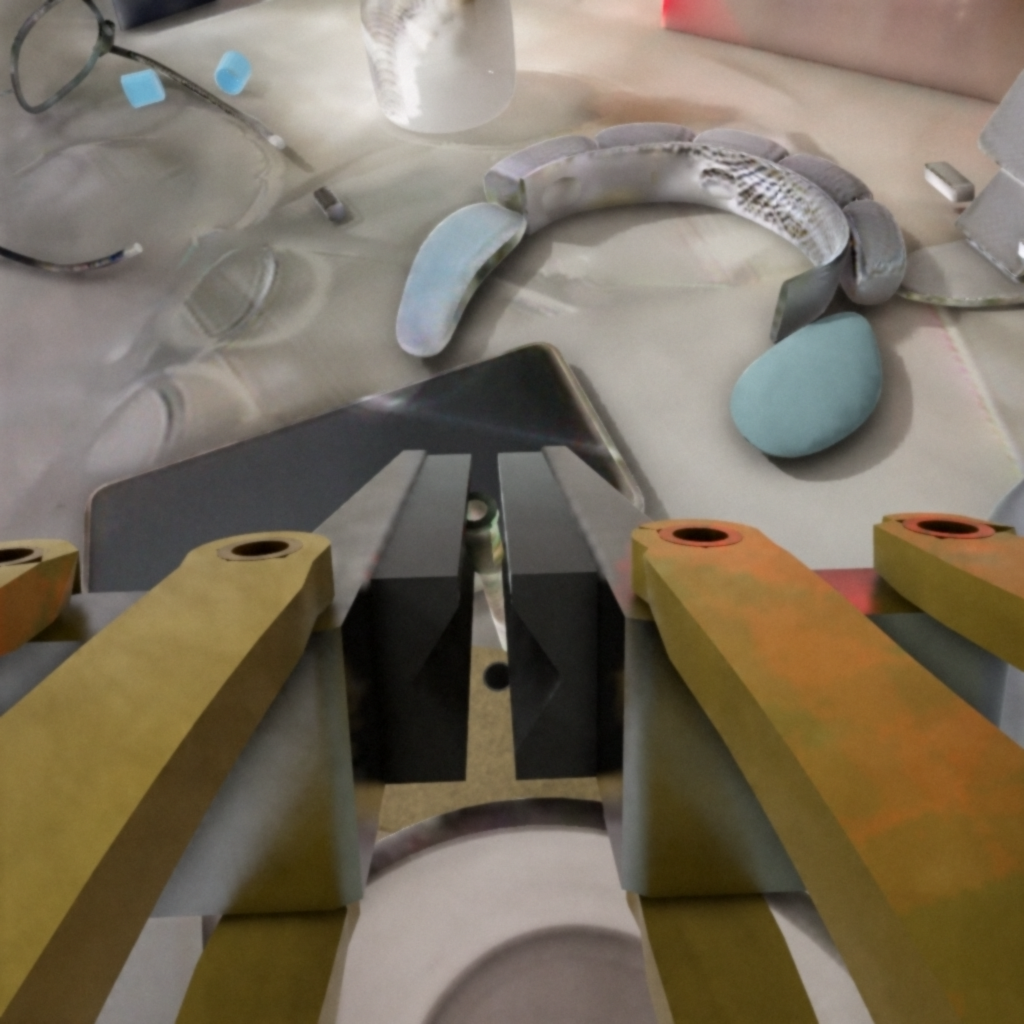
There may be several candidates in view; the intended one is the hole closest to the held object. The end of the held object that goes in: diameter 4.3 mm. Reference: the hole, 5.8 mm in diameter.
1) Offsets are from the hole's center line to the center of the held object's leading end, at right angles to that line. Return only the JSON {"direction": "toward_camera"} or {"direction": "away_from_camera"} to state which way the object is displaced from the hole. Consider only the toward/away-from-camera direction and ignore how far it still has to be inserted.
{"direction": "away_from_camera"}

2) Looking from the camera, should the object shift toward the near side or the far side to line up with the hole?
Near side

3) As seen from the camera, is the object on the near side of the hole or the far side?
far

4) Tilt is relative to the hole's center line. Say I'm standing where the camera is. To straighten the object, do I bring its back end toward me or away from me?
Toward

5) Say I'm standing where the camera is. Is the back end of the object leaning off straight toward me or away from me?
Away

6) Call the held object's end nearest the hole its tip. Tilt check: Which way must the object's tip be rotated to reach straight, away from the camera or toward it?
The tip must be rotated 1.8° away from the camera.

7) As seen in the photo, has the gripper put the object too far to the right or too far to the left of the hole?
It has put it too far to the right.

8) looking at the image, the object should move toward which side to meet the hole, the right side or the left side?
the left side

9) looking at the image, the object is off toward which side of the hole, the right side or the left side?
the right side
